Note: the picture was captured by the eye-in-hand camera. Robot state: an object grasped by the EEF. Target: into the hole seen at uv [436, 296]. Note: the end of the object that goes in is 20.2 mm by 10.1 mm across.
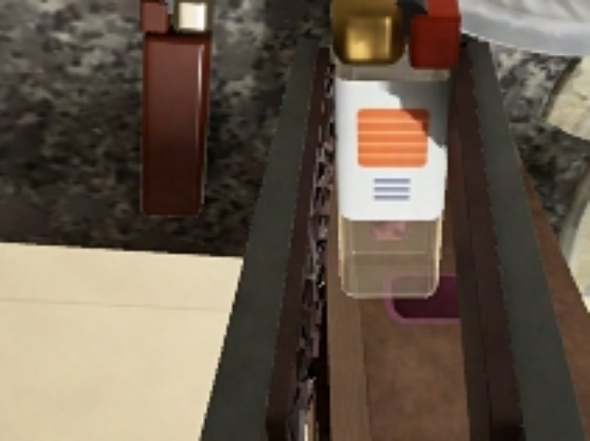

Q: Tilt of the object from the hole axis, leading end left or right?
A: Right
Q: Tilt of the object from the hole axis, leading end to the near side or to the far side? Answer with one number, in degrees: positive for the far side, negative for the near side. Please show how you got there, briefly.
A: If it were straight, the object would be seen about 41° from end-on
It's seen about 34° from end-on
Its tail end leans 41 - 34 = 7° to the near side, so its leading end points to the far side
Final answer: 7
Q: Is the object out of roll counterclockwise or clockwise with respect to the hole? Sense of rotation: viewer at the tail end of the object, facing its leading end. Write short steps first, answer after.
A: Across its leading end, its midline runs from (343, 280) to (434, 280)
Matched to the hole, that would run from (343, 284) to (433, 276)
So it's rolled about 6° clockwise
Final answer: Clockwise
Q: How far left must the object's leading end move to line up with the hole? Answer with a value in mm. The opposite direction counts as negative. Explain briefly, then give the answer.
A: Leading end at (389, 280), hole at (436, 296)
Gap along the axis ≈ 15.5 mm
Pushed straight in, it lands at (378, 331)
Its miss has a component of 49.2 px left
Scale that way ≈ 4.46 px/mm
Offset = 49.2 / 4.46 = 11.0 mm
Final answer: -11.0
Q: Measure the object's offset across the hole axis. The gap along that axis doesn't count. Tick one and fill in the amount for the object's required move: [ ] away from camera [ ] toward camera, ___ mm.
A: Away from camera, 13.3 mm
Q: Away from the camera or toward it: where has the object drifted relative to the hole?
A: Toward it
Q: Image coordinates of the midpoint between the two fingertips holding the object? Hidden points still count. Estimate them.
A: (392, 85)
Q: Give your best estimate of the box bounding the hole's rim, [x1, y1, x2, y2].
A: [388, 275, 486, 319]
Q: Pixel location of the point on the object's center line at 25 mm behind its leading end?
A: (390, 198)
